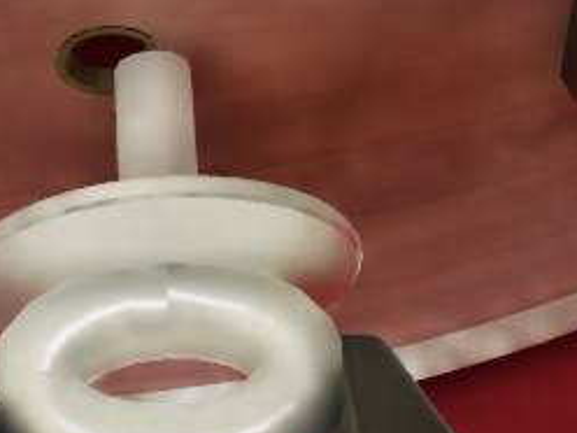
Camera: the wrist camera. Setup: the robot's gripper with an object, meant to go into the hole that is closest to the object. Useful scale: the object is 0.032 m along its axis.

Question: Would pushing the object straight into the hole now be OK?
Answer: Not yet. Tilt the object's back end 8° toward the viewer, pivoting on its leading end. Shift the object 3.1 mm to the left. Then slide it straight in.
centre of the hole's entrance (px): (109, 63)
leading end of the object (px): (152, 69)
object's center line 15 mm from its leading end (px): (162, 260)
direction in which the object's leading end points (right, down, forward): [-0.10, -0.81, 0.58]
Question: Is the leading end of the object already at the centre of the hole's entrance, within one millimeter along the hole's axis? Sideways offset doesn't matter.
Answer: yes
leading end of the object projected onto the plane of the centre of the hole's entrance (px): (152, 63)
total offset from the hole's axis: 3.2 mm
